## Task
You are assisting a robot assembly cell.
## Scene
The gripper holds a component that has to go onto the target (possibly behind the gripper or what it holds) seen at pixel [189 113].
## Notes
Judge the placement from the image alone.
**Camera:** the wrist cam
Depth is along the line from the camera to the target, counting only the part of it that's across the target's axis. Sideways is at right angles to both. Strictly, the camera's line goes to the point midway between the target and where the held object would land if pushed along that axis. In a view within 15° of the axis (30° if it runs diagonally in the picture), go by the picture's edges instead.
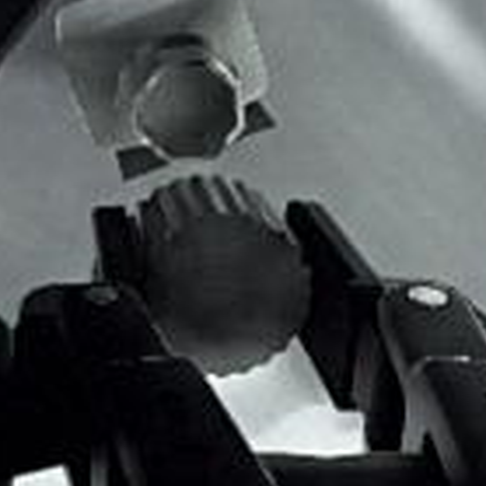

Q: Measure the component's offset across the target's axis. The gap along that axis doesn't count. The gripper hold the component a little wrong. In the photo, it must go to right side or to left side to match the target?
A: Right side

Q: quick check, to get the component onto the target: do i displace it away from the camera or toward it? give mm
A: toward the camera, 10 mm
